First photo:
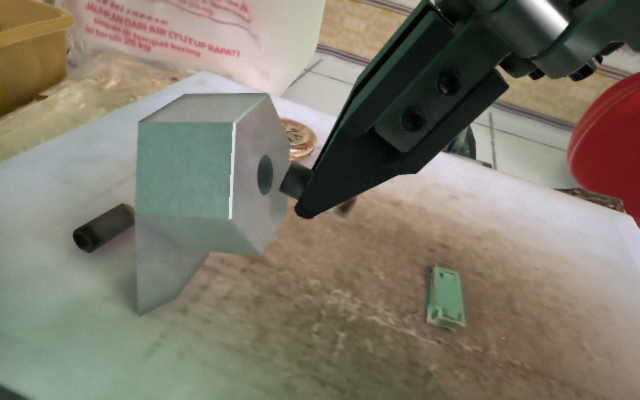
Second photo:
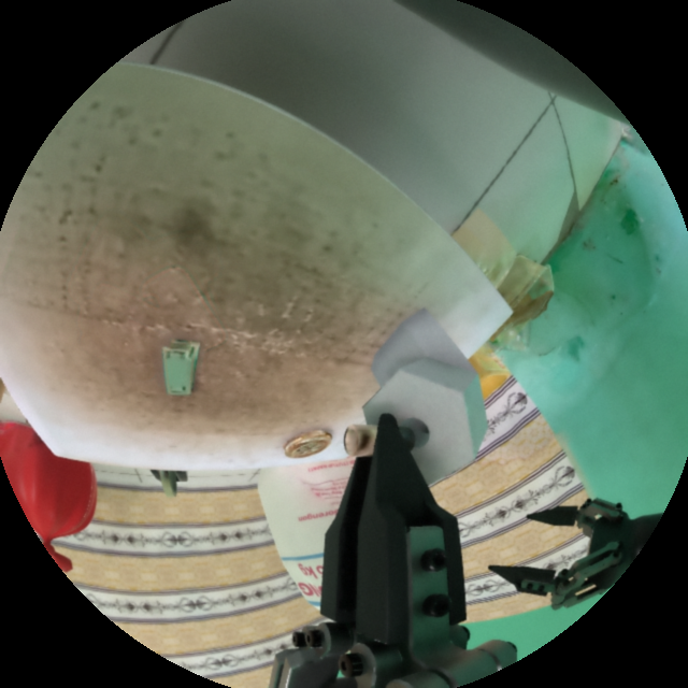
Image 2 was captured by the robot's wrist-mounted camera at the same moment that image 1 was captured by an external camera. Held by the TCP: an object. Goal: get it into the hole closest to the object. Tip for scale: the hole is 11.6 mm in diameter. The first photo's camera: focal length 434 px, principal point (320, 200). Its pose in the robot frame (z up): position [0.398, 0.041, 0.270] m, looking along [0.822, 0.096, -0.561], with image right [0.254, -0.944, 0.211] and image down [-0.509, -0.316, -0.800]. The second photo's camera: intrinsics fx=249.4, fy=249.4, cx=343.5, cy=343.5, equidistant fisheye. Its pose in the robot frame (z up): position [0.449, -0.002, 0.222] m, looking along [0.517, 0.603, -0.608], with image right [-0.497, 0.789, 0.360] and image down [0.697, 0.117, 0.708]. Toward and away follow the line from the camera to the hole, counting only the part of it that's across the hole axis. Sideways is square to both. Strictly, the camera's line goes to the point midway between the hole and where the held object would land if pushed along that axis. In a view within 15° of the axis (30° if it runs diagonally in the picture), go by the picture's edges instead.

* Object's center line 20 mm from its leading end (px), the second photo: (352, 440)
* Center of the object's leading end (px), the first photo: (285, 175)
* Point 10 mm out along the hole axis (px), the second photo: (400, 445)
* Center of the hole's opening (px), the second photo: (414, 432)
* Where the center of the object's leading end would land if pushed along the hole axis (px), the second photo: (413, 433)
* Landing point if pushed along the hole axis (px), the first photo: (265, 174)
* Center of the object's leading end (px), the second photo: (406, 440)
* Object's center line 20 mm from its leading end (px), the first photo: (348, 206)
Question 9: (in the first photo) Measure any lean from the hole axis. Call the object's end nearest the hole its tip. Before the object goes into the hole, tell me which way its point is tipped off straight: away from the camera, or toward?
Toward
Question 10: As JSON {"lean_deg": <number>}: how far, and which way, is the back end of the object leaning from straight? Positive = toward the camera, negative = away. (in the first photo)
{"lean_deg": -21}
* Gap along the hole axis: 6 mm
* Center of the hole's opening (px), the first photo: (265, 175)
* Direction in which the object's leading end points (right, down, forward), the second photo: [0.90, 0.20, 0.40]
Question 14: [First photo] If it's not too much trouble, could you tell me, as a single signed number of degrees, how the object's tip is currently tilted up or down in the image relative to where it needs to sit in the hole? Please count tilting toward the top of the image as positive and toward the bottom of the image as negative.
+23°
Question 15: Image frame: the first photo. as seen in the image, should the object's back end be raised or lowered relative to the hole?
it should be raised.
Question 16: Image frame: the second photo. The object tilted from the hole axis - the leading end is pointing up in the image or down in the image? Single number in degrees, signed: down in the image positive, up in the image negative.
31
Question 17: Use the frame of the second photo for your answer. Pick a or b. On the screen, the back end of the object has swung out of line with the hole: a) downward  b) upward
b
